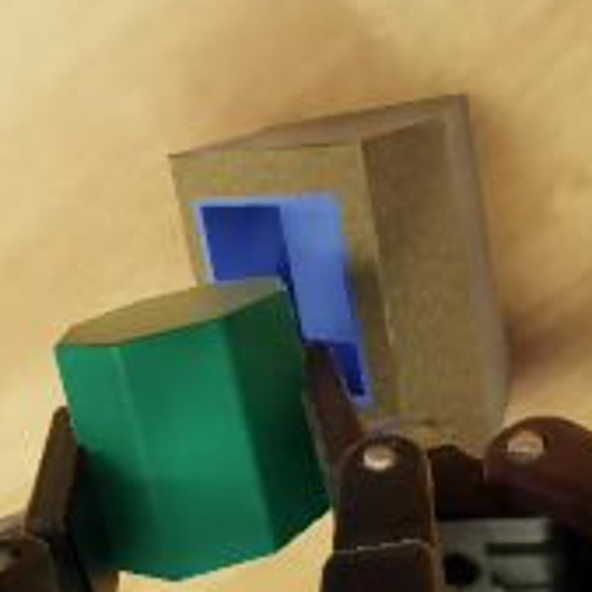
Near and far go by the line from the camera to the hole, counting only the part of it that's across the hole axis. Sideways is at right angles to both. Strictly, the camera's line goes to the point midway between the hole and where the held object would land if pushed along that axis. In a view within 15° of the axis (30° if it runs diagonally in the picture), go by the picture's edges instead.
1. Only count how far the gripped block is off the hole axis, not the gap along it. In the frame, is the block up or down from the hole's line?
It's down from the line in the frame.

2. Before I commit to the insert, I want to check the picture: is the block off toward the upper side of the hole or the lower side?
It's off toward the lower side in the picture.

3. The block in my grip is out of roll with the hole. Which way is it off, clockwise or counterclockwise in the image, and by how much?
Counterclockwise, by 5°.

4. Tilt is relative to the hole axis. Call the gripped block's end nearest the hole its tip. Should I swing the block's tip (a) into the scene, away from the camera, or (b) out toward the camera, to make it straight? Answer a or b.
b

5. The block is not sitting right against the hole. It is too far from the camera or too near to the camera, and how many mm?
Too near to the camera, by 8.2 mm.
